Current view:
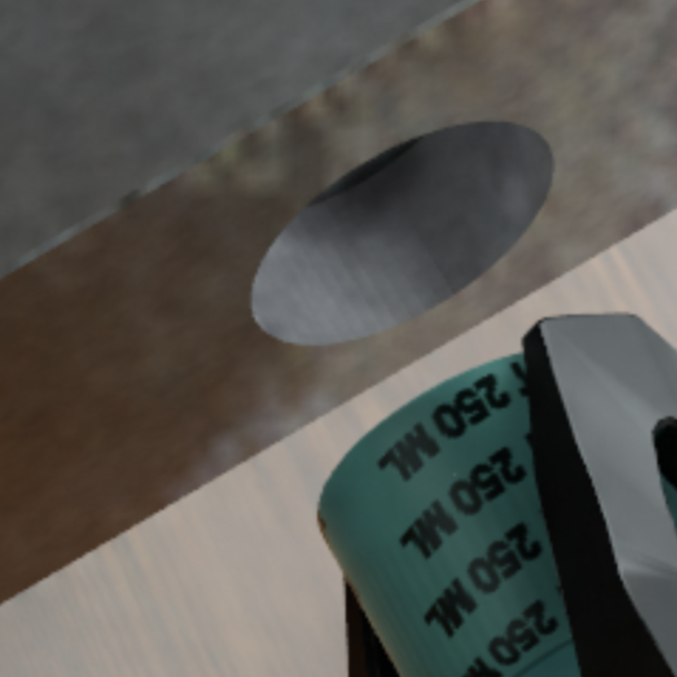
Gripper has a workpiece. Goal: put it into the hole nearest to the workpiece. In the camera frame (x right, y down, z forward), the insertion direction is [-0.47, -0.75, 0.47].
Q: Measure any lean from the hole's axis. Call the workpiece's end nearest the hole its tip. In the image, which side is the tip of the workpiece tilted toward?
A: Right
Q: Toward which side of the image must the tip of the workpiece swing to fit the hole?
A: Left
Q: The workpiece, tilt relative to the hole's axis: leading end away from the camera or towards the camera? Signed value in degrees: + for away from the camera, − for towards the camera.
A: -1
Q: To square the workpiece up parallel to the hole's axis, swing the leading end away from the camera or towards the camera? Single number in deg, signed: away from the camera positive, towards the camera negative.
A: 1
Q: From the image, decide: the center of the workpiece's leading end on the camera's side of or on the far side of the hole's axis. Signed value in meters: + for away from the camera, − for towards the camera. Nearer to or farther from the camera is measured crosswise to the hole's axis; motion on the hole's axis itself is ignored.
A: 0.0012
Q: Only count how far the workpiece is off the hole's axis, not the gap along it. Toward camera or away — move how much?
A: 1.2 mm toward the camera.
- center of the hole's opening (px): (404, 235)
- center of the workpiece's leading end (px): (465, 439)
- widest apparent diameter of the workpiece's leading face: 339 px
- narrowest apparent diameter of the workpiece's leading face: 136 px
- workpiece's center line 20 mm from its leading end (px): (555, 608)
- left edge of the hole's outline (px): (258, 323)
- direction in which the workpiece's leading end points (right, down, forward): [-0.43, -0.78, 0.45]
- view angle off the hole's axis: 62°
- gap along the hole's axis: 0.0221 m
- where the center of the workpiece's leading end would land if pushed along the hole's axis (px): (362, 267)
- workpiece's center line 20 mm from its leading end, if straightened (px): (563, 601)
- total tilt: 3°
